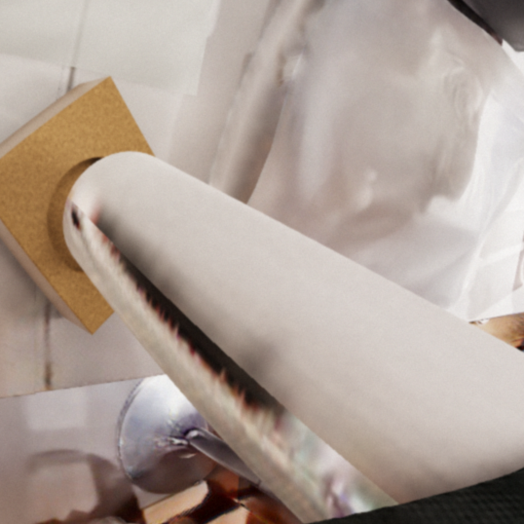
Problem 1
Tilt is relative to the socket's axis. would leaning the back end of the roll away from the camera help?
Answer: yes

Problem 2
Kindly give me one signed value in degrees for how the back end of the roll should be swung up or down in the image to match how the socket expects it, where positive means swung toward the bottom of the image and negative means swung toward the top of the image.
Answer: -12°

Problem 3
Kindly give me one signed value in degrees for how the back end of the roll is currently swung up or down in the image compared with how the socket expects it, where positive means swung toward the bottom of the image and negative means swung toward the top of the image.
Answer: +12°

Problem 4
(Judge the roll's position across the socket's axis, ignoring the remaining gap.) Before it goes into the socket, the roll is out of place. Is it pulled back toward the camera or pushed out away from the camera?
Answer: Pulled back

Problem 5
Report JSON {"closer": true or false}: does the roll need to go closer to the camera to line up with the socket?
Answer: {"closer": false}

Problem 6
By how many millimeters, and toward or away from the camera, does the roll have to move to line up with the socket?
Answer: 7 mm away from the camera.

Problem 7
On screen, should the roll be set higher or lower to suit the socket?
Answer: lower
